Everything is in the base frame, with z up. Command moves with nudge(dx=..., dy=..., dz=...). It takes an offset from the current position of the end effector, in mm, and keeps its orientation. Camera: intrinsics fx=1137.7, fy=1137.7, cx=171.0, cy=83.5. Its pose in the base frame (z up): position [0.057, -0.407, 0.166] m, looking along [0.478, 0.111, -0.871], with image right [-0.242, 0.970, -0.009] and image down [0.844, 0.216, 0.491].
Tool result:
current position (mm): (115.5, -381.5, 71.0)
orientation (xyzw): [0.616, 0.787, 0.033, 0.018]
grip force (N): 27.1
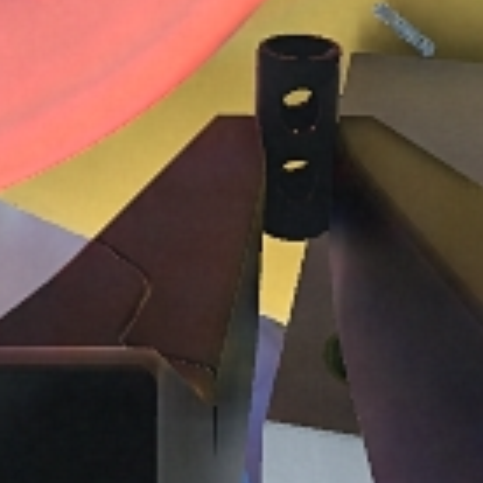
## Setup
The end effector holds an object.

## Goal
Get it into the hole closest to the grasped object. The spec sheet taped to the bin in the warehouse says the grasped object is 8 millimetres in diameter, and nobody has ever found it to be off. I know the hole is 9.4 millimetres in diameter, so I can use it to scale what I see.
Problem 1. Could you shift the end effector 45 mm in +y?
nudge(dx=0.0, dy=45.0, dz=0.0)
